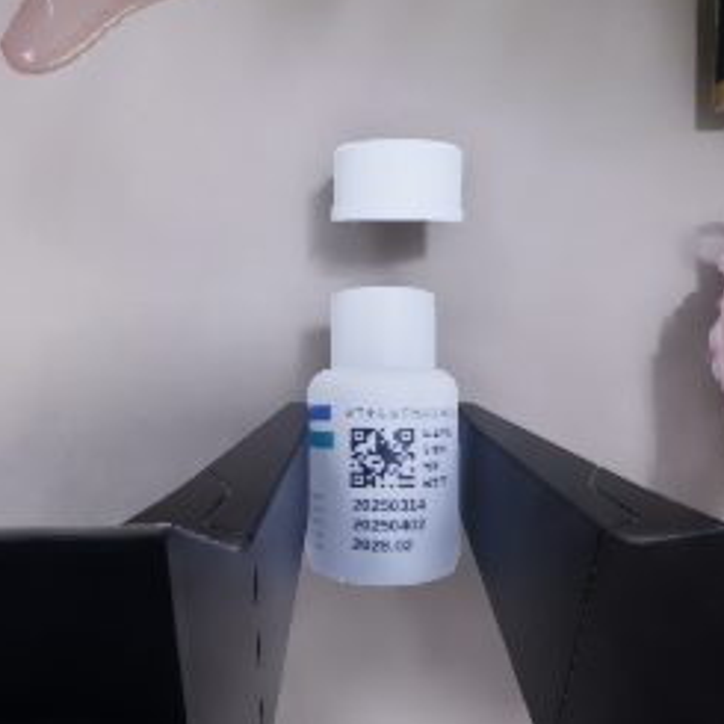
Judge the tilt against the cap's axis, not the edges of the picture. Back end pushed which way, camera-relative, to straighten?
Away from the camera.

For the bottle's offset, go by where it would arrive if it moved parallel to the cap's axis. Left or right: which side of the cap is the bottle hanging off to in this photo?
left

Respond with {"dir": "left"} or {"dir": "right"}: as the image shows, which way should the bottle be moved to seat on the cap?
{"dir": "right"}
